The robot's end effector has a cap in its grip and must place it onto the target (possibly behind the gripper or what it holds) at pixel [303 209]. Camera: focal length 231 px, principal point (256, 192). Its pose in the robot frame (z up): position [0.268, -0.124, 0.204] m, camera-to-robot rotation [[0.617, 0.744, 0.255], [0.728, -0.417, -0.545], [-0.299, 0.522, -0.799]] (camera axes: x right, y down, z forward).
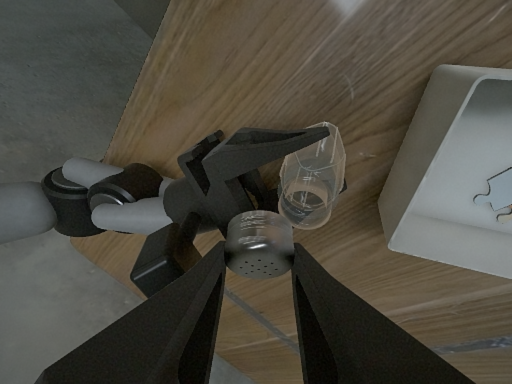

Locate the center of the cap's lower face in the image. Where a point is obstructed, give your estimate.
(260, 230)
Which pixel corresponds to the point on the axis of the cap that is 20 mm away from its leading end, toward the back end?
(258, 266)
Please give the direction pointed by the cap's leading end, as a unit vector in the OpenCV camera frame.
[0.04, -0.73, 0.69]
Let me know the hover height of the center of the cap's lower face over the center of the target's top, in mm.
22.2 mm
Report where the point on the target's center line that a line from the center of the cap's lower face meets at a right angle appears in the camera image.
(297, 235)
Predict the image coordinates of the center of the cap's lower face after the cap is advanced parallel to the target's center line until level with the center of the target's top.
(270, 205)
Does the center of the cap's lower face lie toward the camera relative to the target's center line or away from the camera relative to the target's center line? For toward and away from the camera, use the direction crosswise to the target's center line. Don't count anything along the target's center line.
Away
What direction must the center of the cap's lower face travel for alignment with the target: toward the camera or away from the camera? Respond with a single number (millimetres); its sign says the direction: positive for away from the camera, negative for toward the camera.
-5.3
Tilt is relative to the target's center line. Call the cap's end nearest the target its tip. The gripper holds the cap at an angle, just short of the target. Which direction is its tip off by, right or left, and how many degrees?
Left, 17 degrees
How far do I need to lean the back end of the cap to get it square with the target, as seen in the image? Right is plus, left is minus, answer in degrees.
-17°
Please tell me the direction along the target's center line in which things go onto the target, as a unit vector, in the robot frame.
[0.00, 0.00, -1.00]
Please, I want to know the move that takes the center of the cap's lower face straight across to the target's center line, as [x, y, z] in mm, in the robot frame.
[11.2, 15.9, 0.0]
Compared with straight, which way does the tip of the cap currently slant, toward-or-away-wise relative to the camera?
Toward the camera
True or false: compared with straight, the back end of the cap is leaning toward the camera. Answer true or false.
false
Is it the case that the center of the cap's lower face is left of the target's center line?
Yes
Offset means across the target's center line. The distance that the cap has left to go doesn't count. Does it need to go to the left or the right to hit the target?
right
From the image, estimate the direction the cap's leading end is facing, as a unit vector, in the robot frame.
[-0.34, -0.05, -0.94]
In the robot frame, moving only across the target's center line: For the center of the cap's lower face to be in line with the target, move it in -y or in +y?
+y
